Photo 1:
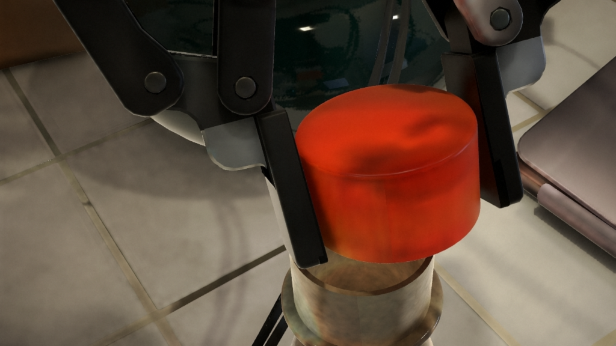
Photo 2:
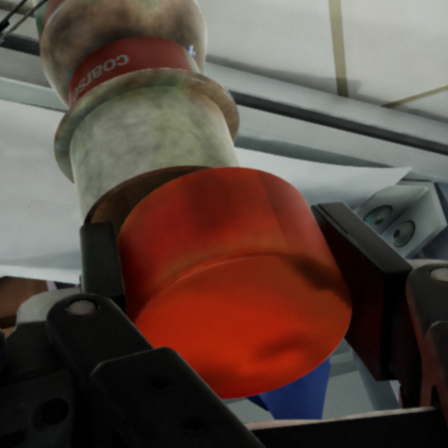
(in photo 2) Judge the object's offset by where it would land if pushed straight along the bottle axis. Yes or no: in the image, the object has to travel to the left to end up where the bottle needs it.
Yes
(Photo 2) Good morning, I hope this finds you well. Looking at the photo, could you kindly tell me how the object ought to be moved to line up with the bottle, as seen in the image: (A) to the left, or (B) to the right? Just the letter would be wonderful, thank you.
A
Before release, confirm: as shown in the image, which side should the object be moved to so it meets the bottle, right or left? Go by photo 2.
Left
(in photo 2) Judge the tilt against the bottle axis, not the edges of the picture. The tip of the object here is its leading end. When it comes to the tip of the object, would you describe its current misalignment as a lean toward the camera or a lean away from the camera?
Away
